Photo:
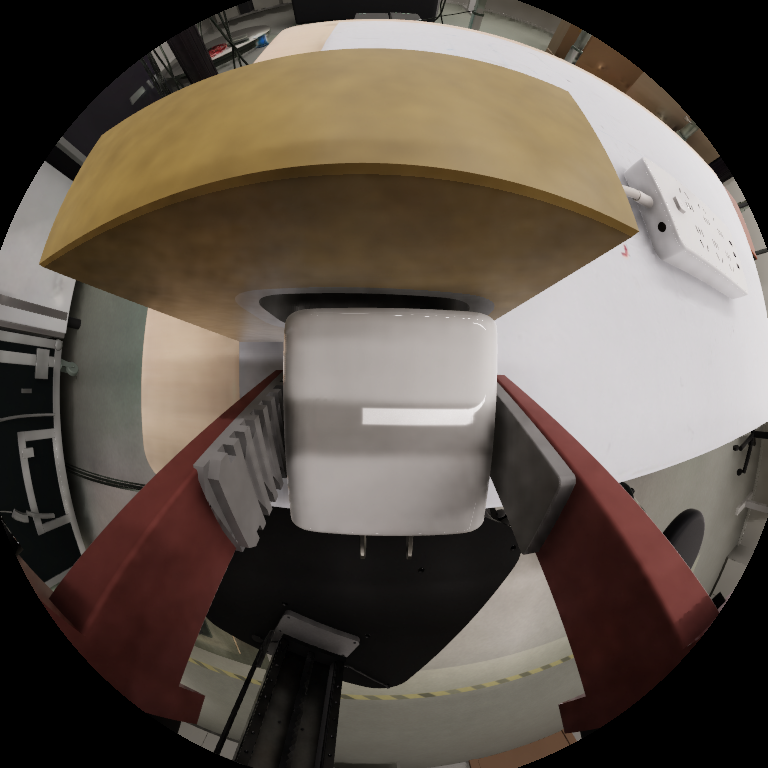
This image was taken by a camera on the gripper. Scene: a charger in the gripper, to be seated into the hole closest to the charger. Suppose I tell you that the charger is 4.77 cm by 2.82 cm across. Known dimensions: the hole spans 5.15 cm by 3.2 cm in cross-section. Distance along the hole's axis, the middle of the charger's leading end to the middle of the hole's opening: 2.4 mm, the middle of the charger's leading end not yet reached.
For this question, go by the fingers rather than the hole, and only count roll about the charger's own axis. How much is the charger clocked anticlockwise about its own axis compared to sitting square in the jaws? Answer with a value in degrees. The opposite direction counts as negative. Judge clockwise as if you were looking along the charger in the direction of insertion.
-1

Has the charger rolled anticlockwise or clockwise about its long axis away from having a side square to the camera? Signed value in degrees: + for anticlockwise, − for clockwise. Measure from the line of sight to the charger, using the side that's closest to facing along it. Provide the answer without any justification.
-1

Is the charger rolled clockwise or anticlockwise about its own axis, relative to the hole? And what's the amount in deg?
2° anticlockwise

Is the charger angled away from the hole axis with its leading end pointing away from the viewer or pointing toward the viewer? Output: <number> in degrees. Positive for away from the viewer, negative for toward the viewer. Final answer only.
-4

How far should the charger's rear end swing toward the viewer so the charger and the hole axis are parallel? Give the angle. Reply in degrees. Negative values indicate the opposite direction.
4

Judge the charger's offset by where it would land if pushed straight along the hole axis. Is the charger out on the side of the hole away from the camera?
No

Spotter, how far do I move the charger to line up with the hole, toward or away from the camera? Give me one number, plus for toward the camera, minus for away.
-5.6 mm

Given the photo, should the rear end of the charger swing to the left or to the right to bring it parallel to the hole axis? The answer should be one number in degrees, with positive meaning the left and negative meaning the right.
1

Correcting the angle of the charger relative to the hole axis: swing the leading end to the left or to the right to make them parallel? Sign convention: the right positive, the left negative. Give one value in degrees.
1
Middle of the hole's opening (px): (364,314)
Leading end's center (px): (390,318)
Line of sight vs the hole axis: 74°
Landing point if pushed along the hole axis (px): (391,308)
